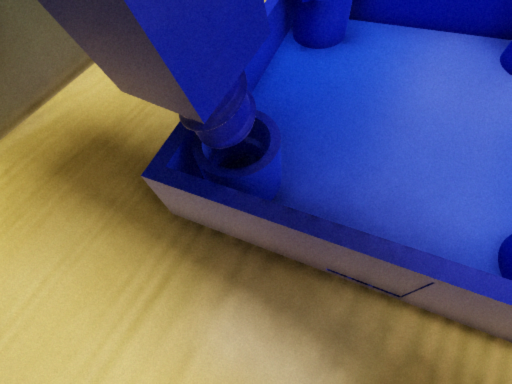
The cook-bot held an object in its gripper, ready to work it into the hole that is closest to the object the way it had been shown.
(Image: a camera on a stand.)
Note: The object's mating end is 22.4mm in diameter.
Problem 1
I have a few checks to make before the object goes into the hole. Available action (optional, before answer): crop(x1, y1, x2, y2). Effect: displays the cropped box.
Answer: crop(40, 0, 310, 270)
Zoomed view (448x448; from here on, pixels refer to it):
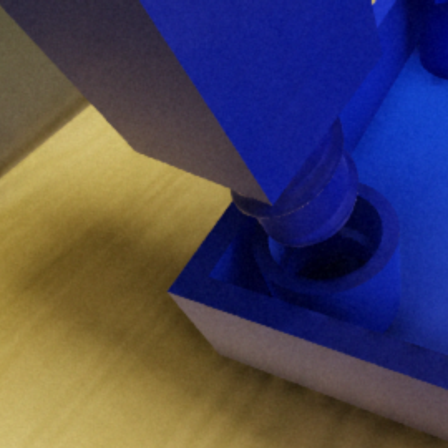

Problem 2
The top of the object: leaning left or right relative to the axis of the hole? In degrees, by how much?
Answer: left, 10 degrees

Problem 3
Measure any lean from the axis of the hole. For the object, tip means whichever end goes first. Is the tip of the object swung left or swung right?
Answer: It's swung right.

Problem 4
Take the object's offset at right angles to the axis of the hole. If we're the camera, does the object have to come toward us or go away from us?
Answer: toward us

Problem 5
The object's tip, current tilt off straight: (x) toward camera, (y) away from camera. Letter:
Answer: y

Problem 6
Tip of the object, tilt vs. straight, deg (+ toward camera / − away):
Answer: -3°

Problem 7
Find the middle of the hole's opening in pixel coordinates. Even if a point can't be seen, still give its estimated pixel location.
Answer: (325, 232)

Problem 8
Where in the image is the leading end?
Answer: (309, 206)

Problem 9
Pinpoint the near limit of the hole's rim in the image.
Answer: (336, 278)

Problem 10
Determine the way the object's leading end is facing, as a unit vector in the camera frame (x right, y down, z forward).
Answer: [0.24, 0.40, 0.88]

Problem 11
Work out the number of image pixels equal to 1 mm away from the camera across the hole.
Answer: 3.6

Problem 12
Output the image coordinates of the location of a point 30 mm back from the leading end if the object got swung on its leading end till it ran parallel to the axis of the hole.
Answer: (271, 60)

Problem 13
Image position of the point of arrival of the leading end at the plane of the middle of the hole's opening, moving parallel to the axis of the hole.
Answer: (314, 227)

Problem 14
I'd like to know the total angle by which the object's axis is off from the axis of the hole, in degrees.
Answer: 10 degrees
